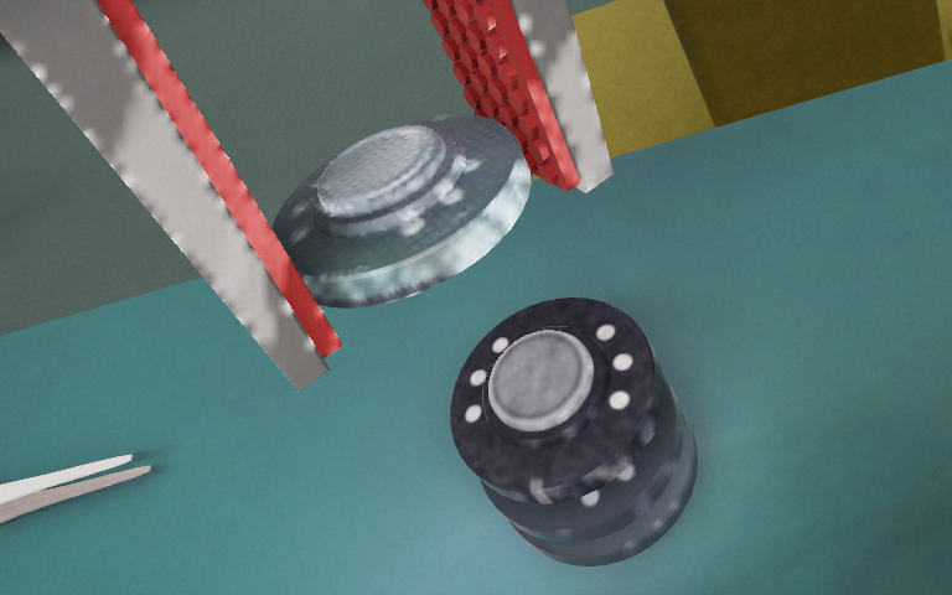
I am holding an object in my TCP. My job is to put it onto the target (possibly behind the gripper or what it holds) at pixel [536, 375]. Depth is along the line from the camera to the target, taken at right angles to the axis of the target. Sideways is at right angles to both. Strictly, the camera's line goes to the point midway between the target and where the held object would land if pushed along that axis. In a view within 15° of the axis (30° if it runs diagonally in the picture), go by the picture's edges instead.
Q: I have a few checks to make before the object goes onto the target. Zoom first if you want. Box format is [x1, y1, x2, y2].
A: [130, 0, 670, 540]
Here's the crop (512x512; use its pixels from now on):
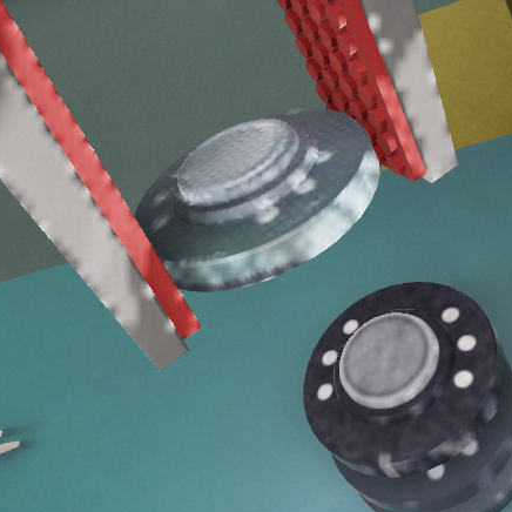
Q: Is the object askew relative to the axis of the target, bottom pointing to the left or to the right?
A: Left
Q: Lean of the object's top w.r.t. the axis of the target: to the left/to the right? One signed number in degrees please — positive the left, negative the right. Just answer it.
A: -11
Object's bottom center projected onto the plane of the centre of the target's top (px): (370,343)
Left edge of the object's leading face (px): (150,270)
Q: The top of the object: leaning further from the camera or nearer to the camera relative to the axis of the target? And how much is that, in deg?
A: 11° further
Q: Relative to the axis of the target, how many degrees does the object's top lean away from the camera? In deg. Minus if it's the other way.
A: 11
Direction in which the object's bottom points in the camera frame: [0.35, 0.74, 0.57]
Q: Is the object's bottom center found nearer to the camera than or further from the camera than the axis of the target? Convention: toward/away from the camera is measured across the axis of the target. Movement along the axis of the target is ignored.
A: Further
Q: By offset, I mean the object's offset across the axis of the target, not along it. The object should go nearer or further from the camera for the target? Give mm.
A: Nearer, 4.1 mm.
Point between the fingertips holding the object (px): (272,222)
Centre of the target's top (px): (385,355)
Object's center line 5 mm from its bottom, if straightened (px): (244,187)
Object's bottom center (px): (261,208)
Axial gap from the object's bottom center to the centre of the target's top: 39.4 mm
